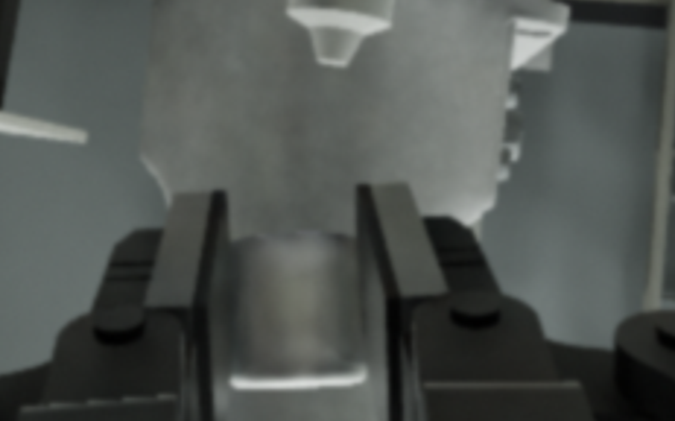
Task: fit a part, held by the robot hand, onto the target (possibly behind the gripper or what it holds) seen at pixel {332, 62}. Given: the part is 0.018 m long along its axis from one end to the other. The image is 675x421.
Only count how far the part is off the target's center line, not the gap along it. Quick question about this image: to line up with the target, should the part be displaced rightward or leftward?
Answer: It should be displaced rightward.
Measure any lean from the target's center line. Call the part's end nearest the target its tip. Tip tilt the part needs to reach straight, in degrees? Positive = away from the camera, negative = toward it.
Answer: -10.2°
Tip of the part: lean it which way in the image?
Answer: Right
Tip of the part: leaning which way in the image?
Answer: Left
